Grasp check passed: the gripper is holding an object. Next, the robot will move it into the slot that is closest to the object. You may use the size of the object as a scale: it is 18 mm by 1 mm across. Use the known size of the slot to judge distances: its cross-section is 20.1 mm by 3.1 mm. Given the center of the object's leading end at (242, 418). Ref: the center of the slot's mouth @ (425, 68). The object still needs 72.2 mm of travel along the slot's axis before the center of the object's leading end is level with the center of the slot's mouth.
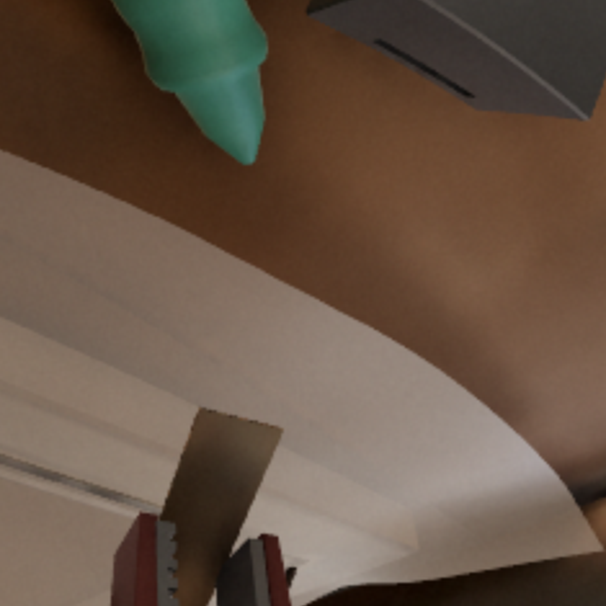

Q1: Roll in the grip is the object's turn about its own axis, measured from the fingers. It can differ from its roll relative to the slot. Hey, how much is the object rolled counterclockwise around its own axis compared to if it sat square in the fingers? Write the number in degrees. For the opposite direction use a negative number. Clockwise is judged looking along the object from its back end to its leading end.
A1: 1.4
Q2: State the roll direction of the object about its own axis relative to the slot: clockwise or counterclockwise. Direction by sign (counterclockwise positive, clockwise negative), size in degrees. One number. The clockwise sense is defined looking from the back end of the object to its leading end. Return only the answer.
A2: 2.9
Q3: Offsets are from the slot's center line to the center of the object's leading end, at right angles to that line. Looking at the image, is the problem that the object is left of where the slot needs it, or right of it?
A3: It's left of it.
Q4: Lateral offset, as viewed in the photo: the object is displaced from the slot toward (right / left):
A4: Left
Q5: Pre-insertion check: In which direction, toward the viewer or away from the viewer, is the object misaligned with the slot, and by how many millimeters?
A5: Away from the viewer, 9 mm
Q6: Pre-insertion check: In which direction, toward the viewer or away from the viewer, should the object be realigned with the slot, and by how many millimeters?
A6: Toward the viewer, 9 mm
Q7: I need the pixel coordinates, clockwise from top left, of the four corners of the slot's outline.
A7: (370, 41), (380, 39), (476, 97), (465, 96)
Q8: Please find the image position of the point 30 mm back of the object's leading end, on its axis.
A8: (193, 542)
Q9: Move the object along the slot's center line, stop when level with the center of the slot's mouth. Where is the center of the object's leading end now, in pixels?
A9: (382, 67)
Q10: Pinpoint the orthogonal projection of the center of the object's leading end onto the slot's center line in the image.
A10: (269, 447)
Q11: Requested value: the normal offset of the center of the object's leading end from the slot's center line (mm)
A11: 12 mm
